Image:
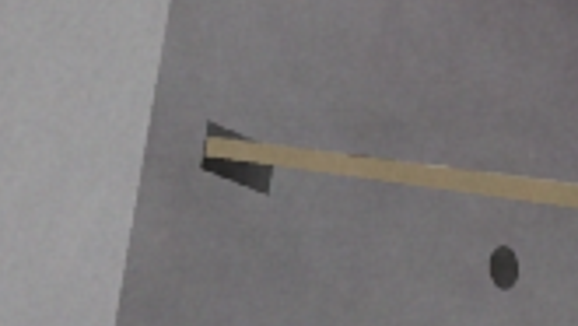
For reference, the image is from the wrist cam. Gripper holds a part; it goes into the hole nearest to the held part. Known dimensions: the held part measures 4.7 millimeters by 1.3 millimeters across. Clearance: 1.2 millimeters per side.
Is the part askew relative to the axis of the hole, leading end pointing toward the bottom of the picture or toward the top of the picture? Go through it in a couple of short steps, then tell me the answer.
Leading end at (222, 147)
30 mm back along its center line: (489, 183)
If it were straight, that would be at (540, 106)
The difference has a component of 69.9 px toward the bottom of the picture
At about 15.61 px/mm, that's 69.9 / 15.61 = 4.5 mm
Its tail end leans asin(4.5 / 30) = 9° that way, so its leading end points toward the top of the picture
Answer: Up

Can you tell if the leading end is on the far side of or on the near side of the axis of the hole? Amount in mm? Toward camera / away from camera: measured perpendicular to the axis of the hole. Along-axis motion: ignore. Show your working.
Leading end at (222, 147), hole at (238, 158)
Gap along the axis ≈ 5.7 mm
Pushed straight in, it lands at (169, 154)
Its miss has a component of 68.4 px to the near side
Scale that way ≈ 9.92 px/mm
Offset = 68.4 / 9.92 = 6.9 mm
Answer: Near side, 6.9 mm

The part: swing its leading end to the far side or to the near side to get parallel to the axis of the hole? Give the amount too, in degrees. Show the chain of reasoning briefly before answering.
Leading end at (222, 147)
30 mm back along its center line: (489, 183)
If it were straight, that would be at (540, 106)
The difference has a component of 51.0 px to the near side
At about 10.1 px/mm, that's 51.0 / 10.1 = 5.0 mm
Its tail end leans asin(5.0 / 30) = 10° that way, so its leading end points to the far side
Answer: Near side, 10°

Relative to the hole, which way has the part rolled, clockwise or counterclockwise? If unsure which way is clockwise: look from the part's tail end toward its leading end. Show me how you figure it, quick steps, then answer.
Across its leading end, its midline runs from (221, 156) to (223, 138)
Matched to the hole, that would run from (219, 155) to (224, 138)
So it's rolled about 13° counterclockwise
Answer: Counterclockwise

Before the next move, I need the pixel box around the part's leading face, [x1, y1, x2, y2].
[194, 135, 249, 158]

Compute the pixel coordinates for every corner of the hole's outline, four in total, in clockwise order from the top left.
(208, 120), (275, 149), (268, 196), (200, 168)

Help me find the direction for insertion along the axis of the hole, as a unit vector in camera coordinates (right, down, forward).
[-0.77, 0.06, 0.64]

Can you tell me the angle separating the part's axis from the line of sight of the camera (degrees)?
35°

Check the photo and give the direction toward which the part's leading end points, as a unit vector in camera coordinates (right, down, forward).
[-0.66, -0.11, 0.74]

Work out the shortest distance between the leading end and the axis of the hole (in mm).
7.0 mm
